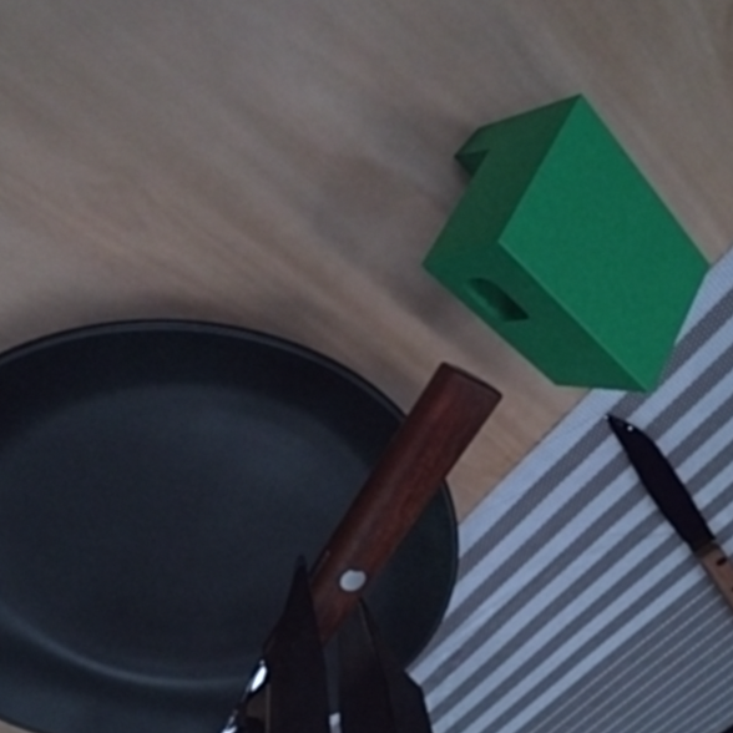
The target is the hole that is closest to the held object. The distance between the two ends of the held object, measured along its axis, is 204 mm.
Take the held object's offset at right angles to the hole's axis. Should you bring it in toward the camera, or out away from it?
In toward the camera

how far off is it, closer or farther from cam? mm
farther, 2 mm

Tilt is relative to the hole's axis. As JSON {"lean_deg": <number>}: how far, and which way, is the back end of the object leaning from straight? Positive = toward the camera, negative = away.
{"lean_deg": -20}

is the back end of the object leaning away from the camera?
yes

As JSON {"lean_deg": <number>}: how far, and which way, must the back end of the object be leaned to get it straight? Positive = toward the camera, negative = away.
{"lean_deg": 20}

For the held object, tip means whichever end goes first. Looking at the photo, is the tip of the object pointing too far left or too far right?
It's pointing too far right.

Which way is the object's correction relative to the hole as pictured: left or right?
Left
